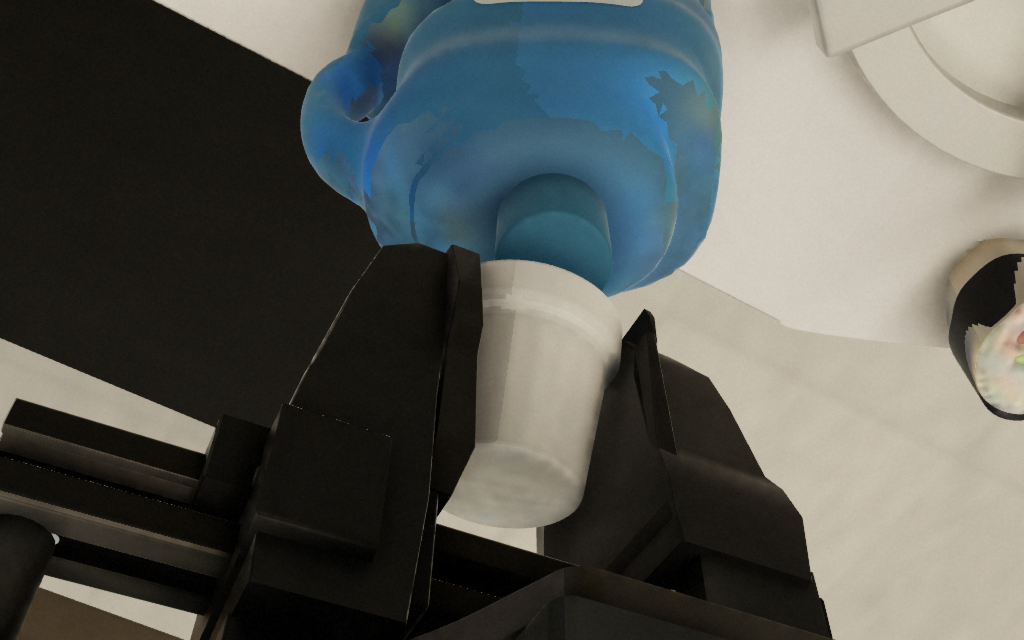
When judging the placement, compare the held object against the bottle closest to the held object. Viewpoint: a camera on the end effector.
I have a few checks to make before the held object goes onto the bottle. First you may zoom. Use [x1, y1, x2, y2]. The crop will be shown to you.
[260, 120, 720, 580]
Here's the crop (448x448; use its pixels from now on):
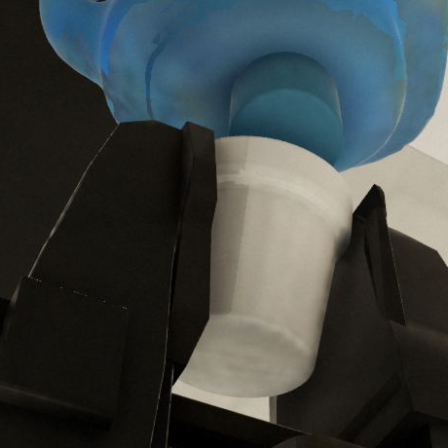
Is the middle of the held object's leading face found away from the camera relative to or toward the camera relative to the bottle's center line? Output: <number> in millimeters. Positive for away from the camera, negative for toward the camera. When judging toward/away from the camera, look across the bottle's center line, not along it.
4
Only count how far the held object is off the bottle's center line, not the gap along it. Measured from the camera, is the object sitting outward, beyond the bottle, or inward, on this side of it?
Outward
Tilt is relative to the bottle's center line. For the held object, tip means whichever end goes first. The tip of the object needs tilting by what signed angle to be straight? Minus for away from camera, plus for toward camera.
-20°
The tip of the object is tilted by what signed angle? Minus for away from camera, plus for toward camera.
+20°
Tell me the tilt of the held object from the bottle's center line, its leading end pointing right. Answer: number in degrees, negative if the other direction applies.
7
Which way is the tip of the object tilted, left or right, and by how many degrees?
Right, 7 degrees
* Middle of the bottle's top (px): [285, 141]
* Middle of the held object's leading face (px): [256, 198]
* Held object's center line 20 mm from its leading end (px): [237, 331]
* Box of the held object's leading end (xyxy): [161, 133, 353, 254]
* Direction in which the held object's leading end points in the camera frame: [0.12, -0.78, 0.62]
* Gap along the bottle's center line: 8 mm
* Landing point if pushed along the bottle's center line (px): [256, 168]
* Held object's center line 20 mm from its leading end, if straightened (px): [256, 290]
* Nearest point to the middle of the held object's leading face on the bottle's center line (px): [287, 170]
